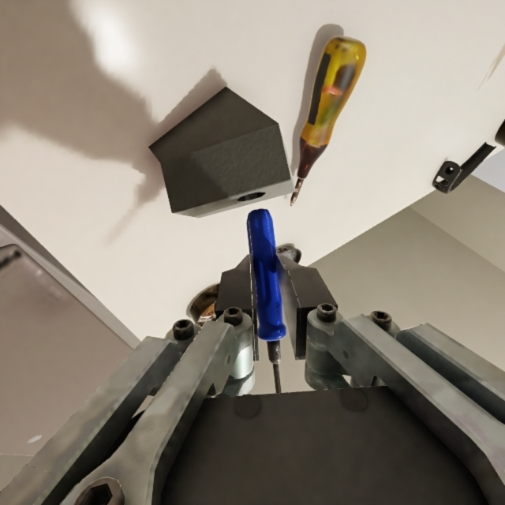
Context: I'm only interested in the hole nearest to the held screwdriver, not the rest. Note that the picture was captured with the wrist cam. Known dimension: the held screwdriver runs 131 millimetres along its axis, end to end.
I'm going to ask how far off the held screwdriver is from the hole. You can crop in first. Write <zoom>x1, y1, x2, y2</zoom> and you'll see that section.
<zoom>200, 170, 330, 300</zoom>
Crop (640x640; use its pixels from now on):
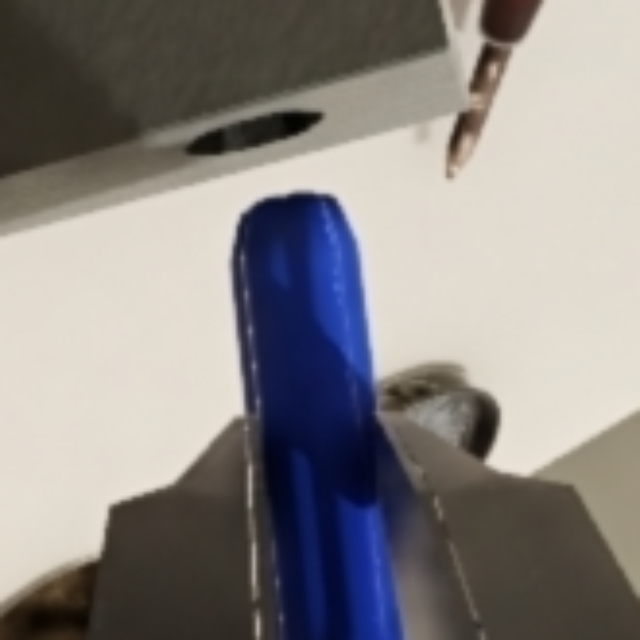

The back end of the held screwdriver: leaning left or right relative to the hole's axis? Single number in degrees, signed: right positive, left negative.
-6

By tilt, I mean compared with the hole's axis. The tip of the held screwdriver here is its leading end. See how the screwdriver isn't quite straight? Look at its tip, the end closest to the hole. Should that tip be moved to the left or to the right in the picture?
Left

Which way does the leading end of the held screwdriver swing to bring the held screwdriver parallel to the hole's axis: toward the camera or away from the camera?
Toward

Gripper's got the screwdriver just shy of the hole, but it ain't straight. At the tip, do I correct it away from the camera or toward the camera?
Toward

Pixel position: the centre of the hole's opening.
(253, 133)

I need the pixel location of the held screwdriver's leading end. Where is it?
(288, 200)

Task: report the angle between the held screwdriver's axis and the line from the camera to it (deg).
75°

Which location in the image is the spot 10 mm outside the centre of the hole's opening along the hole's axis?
(273, 221)

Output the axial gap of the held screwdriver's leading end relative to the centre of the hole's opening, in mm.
8 mm

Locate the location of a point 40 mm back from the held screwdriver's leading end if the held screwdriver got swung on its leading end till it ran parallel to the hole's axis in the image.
(370, 558)

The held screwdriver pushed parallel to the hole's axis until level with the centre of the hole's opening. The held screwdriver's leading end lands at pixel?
(271, 124)
